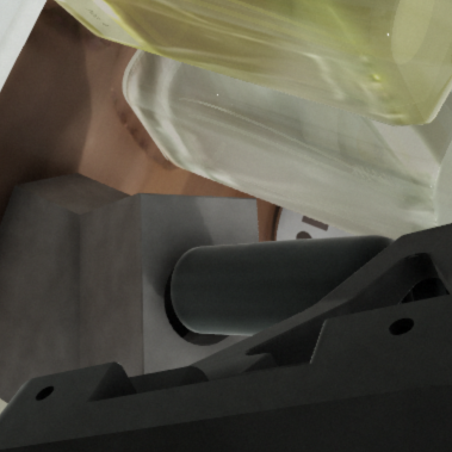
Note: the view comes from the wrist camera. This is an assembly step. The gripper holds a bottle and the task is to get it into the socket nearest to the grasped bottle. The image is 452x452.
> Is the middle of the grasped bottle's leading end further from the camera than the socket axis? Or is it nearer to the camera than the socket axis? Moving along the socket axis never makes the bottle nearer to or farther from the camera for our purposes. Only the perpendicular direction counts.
nearer

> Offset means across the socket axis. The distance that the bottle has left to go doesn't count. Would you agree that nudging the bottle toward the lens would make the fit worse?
Yes

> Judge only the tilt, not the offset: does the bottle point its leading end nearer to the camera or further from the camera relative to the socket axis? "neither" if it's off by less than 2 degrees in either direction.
nearer

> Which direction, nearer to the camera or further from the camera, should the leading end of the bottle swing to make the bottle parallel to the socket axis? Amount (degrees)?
further, 14 degrees

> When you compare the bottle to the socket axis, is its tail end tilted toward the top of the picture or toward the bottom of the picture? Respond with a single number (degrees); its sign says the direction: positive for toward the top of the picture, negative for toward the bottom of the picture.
-3

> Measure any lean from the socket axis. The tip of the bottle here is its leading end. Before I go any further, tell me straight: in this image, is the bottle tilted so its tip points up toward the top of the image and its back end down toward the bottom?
Yes

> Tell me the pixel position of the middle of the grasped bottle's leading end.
(198, 289)

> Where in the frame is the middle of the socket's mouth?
(203, 299)

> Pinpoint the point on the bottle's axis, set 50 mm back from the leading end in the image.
(340, 287)

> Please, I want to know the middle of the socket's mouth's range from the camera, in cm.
24.2 cm

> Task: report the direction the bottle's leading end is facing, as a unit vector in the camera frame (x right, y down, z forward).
[-0.65, 0.19, 0.73]

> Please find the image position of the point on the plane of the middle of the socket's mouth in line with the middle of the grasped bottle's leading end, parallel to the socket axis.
(194, 289)

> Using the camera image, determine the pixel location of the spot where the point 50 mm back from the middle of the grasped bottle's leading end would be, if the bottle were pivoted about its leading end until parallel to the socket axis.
(301, 278)
